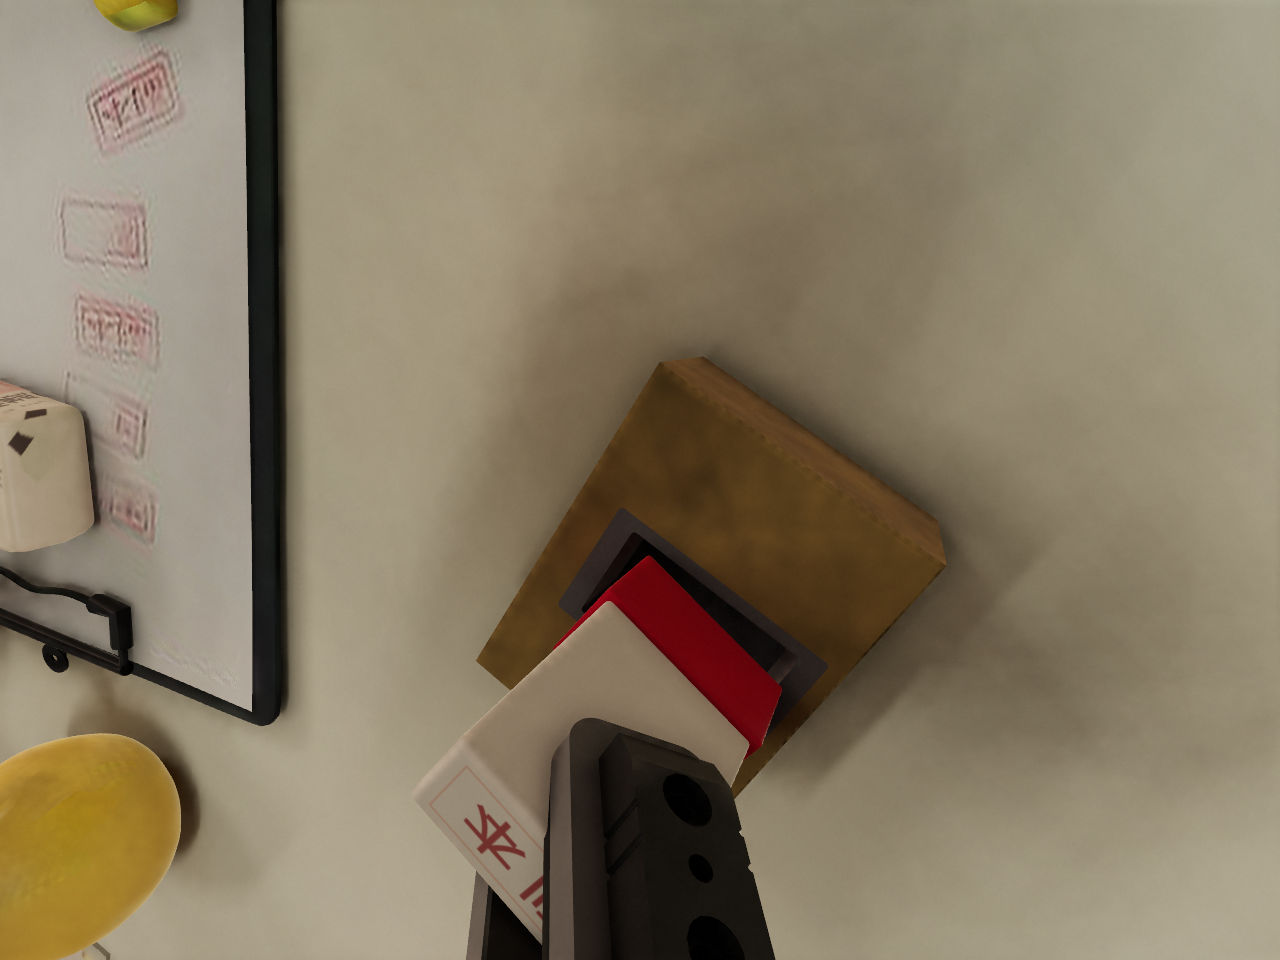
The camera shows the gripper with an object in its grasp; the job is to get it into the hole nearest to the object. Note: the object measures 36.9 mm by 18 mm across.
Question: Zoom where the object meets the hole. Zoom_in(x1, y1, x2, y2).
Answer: zoom_in(360, 430, 890, 960)
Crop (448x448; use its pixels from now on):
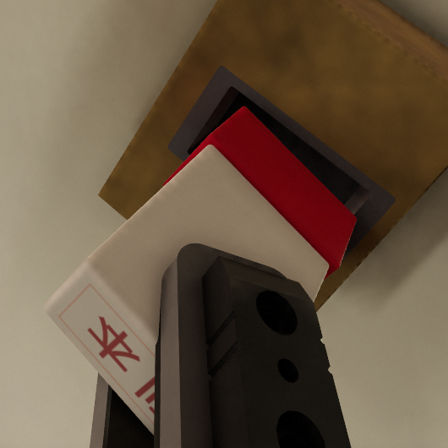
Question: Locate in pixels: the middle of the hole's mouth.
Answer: (274, 171)
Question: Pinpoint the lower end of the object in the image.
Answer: (276, 183)
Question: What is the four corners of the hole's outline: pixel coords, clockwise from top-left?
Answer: (231, 85), (372, 193), (316, 257), (186, 152)
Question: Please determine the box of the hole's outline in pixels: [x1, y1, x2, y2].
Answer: [186, 85, 372, 257]
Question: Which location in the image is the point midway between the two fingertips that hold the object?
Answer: (199, 350)
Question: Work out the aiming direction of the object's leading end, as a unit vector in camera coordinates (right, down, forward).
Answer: [0.36, -0.20, 0.91]
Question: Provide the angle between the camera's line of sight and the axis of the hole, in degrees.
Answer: 29
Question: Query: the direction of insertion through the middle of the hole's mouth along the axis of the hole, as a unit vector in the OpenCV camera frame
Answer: [0.35, -0.20, 0.92]
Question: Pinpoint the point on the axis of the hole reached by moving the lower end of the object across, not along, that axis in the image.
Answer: (268, 179)
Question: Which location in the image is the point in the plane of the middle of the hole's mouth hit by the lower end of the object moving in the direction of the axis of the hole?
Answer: (281, 175)
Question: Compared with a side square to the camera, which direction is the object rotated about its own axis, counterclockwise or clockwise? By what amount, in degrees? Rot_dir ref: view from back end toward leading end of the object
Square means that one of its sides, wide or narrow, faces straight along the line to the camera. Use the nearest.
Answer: 9° clockwise
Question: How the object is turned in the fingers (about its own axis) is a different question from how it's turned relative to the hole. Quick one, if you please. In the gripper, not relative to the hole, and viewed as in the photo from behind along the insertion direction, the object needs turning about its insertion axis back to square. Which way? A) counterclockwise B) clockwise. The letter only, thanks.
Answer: A
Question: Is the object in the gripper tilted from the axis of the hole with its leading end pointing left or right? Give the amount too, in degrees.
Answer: 1° right
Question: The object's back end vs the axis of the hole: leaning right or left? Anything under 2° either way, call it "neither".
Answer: neither
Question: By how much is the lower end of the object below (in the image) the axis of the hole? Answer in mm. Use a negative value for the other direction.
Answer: +1
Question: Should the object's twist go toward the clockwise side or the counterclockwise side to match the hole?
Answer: counterclockwise
